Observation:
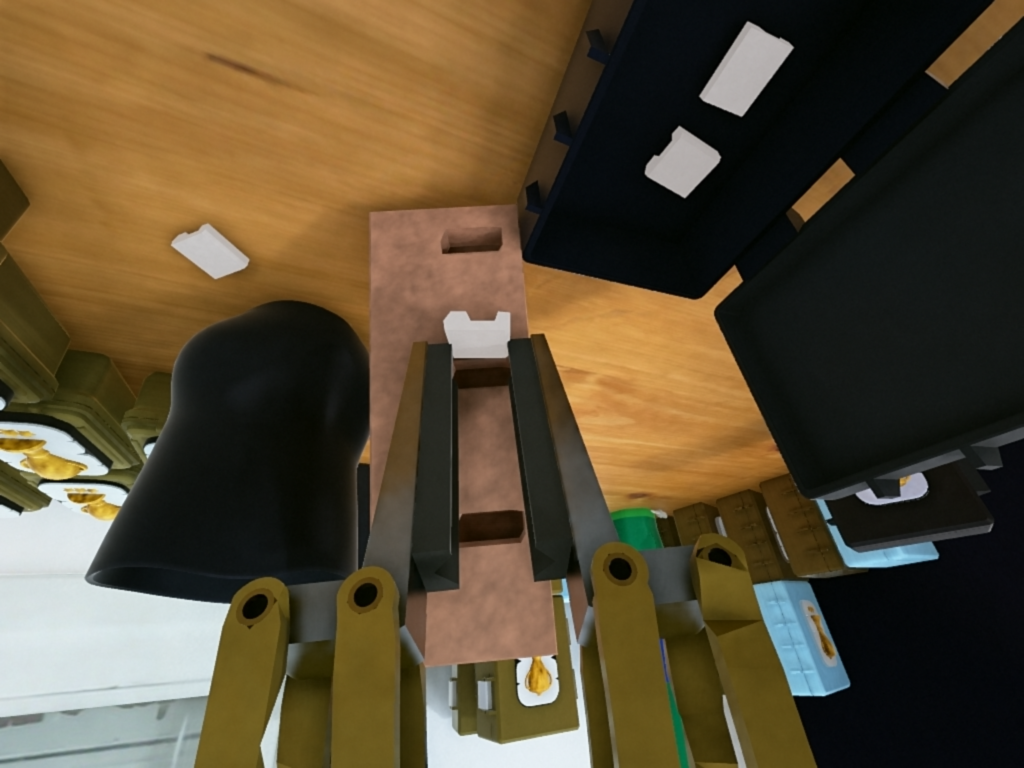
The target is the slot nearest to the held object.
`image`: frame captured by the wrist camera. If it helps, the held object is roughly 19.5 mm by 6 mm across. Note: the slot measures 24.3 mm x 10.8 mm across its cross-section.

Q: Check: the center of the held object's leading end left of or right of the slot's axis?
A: right

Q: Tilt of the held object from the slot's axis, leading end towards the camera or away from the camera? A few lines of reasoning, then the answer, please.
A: If it were straight, the held object would be seen about 18° from end-on
It's seen about 23° from end-on
Its rear end leans 23 - 18 = 5° away from the camera, so its leading end points towards the camera
Answer: towards

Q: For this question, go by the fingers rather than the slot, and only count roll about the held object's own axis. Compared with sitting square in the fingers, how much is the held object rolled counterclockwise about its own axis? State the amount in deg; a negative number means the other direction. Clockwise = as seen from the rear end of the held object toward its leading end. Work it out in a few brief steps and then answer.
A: Across its leading end, its midline runs from [452, 349] to [509, 349]
Square in the fingers, that would run from [452, 352] to [509, 347]
So it's rolled about 5° clockwise
Answer: -5

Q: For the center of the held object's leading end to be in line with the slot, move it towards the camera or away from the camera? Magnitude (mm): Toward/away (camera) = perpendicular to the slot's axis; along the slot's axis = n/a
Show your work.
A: Leading end at [481, 349], slot at [479, 373]
Gap along the axis ≈ 10.2 mm
Pushed straight in, it lands at [482, 358]
Its miss has a component of 14.1 px away from the camera
Scale that way ≈ 2.66 px/mm
Offset = 14.1 / 2.66 = 5.3 mm
Answer: towards, 5.3 mm

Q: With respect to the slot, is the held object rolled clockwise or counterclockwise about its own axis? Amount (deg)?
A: clockwise, 4 deg

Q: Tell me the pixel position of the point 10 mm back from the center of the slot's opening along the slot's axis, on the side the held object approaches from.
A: [477, 365]

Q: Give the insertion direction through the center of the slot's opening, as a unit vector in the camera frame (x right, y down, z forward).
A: [-0.02, 0.22, 0.97]

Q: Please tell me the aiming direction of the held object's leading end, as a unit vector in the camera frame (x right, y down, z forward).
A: [-0.01, 0.31, 0.95]
